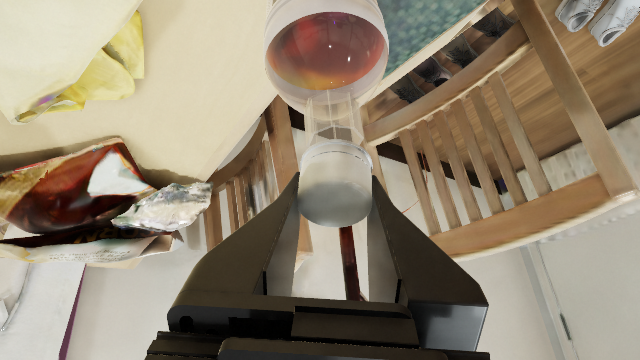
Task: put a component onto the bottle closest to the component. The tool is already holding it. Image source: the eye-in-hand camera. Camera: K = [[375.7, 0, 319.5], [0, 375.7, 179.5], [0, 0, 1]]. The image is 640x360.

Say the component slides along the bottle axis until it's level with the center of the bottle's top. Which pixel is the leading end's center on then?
(334, 146)
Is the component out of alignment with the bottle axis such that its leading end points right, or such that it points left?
Right
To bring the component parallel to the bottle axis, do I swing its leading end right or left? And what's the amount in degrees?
5.8° left
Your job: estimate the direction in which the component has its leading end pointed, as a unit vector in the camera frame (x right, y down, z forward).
[0.05, -0.74, 0.67]
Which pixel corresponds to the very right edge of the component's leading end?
(372, 164)
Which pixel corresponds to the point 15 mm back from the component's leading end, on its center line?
(335, 191)
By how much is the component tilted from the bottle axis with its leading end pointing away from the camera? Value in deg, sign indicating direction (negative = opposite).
15.1
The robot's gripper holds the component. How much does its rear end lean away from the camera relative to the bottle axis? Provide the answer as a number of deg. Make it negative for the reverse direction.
-15.1
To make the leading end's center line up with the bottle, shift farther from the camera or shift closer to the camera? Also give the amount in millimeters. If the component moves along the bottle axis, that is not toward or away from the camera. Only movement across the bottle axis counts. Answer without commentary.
3 mm closer
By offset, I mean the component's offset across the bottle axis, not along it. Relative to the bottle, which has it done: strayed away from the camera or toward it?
away
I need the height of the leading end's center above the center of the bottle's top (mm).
10
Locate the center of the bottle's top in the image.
(335, 142)
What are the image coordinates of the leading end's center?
(336, 165)
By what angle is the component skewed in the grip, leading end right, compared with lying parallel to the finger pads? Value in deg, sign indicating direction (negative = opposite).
-0.4
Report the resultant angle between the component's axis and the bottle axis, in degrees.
16.2
